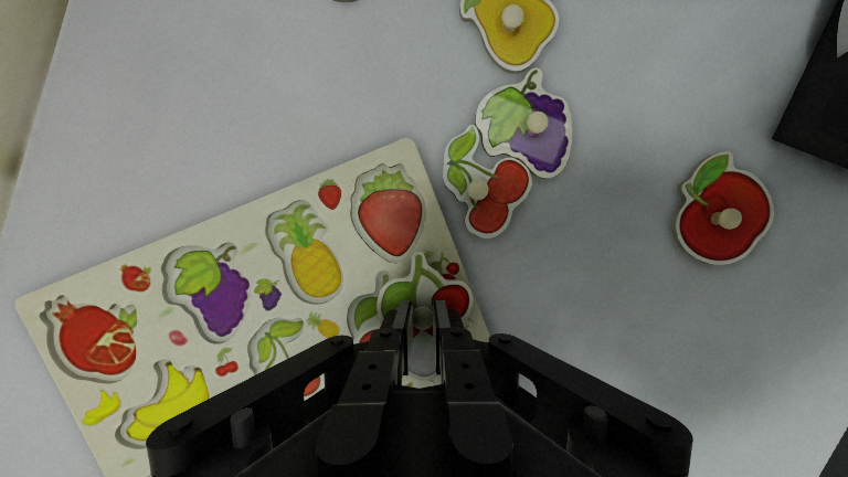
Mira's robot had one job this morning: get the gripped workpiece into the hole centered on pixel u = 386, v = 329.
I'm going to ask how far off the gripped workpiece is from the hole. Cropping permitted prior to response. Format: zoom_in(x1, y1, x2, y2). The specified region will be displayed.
zoom_in(320, 170, 620, 470)
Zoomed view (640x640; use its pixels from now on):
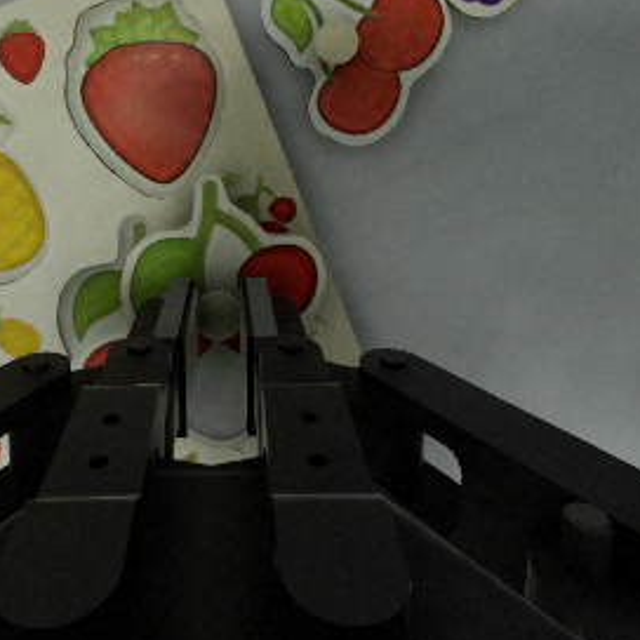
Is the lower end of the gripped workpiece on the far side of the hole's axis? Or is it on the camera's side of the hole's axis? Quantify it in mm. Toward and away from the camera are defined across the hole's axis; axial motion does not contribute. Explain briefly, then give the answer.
Leading end at (214, 311), hole at (141, 340)
Gap along the axis ≈ 18.8 mm
Pushed straight in, it lands at (215, 290)
Its miss has a component of 66.7 px towards the camera
Scale that way ≈ 3.08 px/mm
Offset = 66.7 / 3.08 = 21.7 mm
Final answer: 21.7 mm to the camera's side
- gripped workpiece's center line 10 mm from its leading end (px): (213, 324)
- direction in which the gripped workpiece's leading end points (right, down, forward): [0.01, -0.07, 1.00]
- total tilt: 0°
